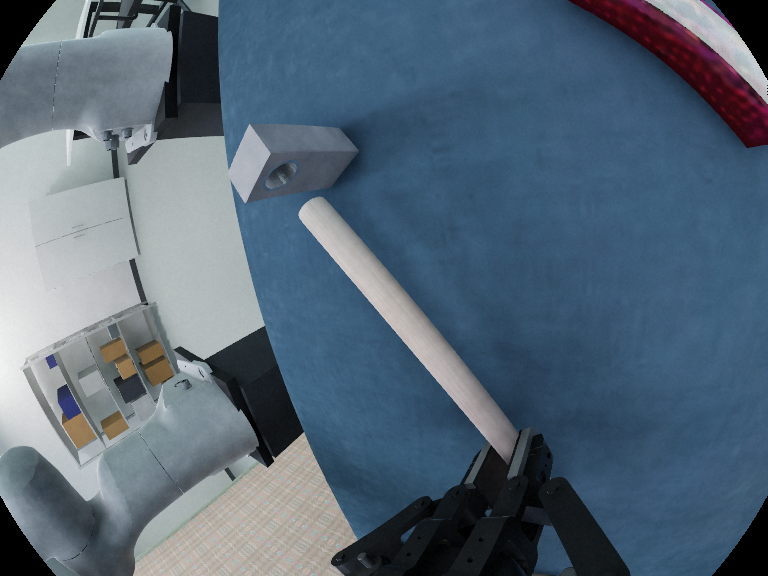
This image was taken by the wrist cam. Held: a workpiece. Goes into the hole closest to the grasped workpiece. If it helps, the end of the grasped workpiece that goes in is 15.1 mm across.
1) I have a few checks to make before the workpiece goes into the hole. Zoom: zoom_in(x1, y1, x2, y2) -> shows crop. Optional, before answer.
zoom_in(210, 90, 420, 300)
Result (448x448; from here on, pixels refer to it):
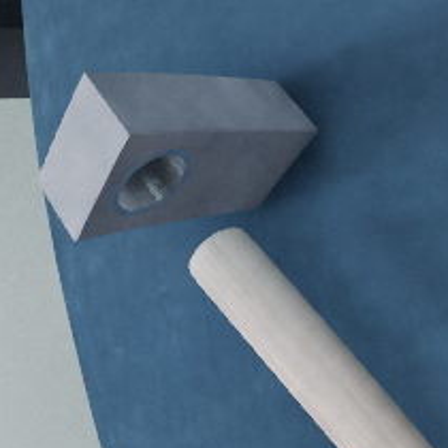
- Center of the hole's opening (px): (152, 183)
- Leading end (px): (212, 246)
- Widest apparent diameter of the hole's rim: 77 px
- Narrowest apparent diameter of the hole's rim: 38 px
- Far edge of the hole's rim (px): (163, 198)
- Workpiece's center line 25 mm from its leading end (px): (283, 333)
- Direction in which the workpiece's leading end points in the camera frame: [-0.64, -0.77, -0.02]
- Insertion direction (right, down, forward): [-0.60, -0.80, 0.04]
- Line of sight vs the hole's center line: 59°
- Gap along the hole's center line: 20.0 mm
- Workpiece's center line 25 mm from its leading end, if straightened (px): (278, 336)
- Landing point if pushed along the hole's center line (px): (165, 182)
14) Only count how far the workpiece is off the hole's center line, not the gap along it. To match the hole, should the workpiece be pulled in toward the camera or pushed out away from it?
Pulled in
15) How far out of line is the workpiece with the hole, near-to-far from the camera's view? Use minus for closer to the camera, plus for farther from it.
+3.1 mm
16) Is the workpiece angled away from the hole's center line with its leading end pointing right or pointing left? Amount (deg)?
3° left
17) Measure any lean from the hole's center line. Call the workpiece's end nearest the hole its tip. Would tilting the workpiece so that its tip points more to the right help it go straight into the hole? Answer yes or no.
yes
